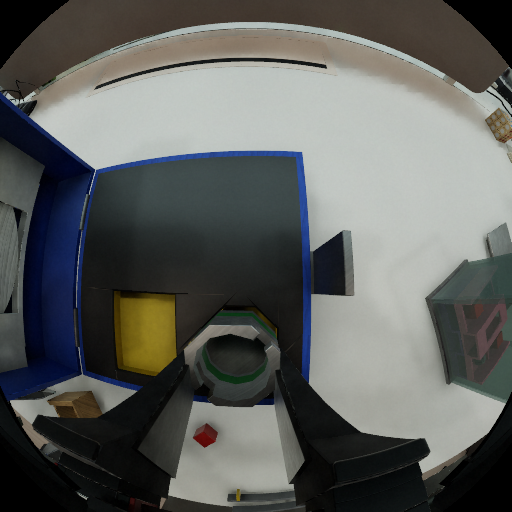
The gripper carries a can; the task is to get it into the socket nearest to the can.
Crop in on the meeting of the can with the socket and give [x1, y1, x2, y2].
[180, 260, 320, 400]
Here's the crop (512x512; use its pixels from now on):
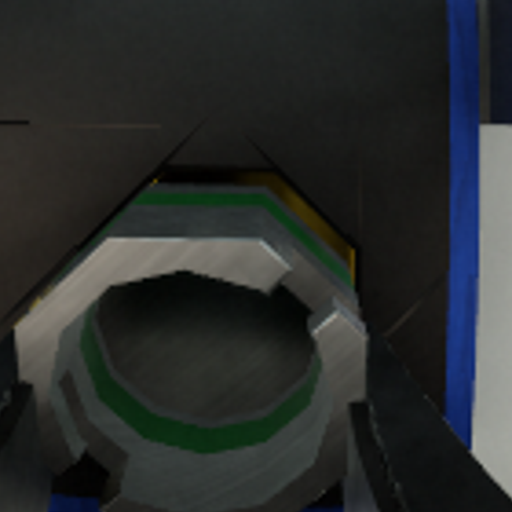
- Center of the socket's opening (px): (217, 306)
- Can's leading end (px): (209, 314)
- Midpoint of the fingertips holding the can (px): (202, 349)
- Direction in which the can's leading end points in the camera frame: [0.00, 0.04, 1.00]
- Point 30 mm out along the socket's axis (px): (197, 364)
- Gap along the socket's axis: 6.0 mm
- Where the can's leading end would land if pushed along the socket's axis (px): (213, 305)
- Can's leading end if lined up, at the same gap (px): (213, 316)
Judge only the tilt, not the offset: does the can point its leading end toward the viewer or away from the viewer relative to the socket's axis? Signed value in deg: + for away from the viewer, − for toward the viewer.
-5.9
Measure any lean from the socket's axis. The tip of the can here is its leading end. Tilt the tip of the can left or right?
Right
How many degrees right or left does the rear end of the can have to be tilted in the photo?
2.1° left.
